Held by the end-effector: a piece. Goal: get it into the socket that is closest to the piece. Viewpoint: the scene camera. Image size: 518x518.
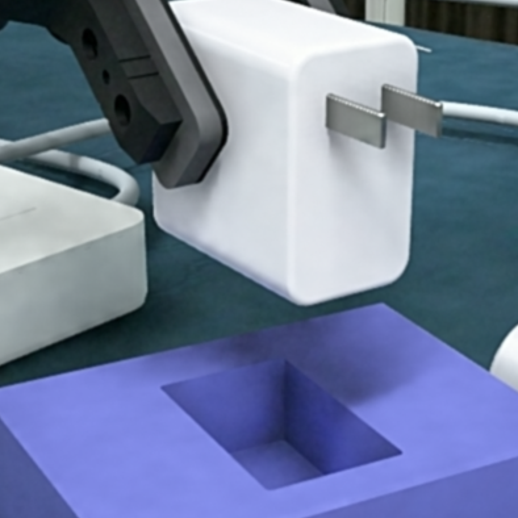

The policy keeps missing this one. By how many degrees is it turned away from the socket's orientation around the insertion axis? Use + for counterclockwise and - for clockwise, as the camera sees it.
6.8°
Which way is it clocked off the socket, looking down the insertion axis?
Counterclockwise
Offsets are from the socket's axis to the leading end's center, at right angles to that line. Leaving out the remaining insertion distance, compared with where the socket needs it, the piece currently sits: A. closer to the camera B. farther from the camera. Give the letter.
B
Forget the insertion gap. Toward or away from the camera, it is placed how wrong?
Too far away from the camera
